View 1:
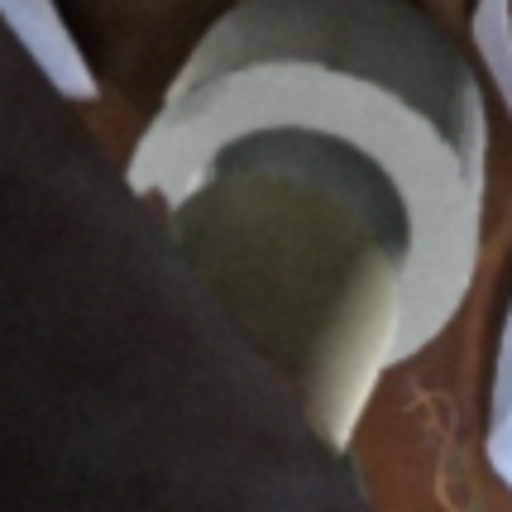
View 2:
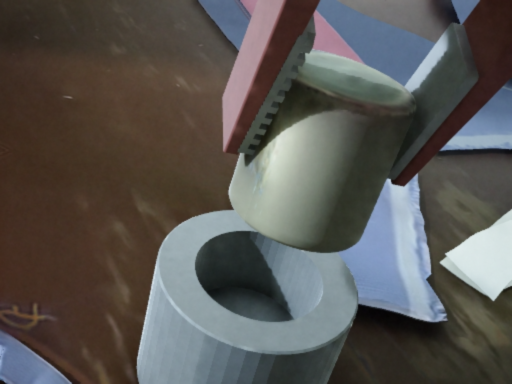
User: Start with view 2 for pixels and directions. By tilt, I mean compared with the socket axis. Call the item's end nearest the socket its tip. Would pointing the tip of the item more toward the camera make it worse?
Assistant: Yes
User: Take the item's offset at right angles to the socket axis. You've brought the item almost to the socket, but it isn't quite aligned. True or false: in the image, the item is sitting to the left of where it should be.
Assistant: False
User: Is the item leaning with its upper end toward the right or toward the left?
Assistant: Its upper end is leaning toward the right.
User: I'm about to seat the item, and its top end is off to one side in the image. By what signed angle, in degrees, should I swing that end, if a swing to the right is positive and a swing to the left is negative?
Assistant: -3°
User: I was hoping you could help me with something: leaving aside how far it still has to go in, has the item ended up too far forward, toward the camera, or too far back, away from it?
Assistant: forward
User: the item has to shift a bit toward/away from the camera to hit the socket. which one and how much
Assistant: away, 2.4 mm
